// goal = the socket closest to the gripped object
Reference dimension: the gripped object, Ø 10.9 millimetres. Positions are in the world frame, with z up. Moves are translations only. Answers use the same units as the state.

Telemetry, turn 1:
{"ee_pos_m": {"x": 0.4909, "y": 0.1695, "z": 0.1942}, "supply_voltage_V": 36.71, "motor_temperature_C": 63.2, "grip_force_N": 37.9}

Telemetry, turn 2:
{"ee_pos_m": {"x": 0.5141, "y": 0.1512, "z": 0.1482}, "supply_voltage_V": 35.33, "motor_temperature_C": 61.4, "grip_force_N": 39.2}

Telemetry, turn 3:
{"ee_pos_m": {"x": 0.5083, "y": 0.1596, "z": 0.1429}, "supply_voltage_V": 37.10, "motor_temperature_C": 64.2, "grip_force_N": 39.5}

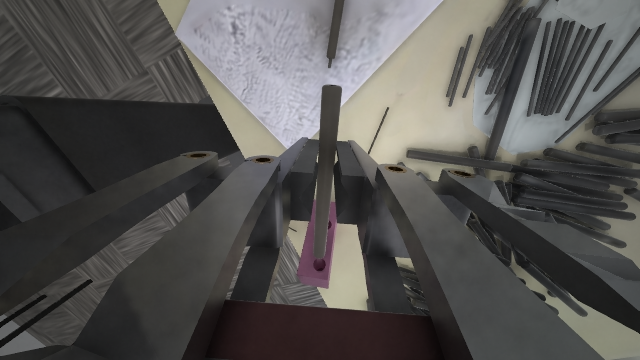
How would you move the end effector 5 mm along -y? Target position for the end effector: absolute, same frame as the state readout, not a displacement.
{"x": 0.5083, "y": 0.1546, "z": 0.1429}
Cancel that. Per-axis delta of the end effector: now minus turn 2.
{"x": -0.0058, "y": 0.0084, "z": -0.0053}
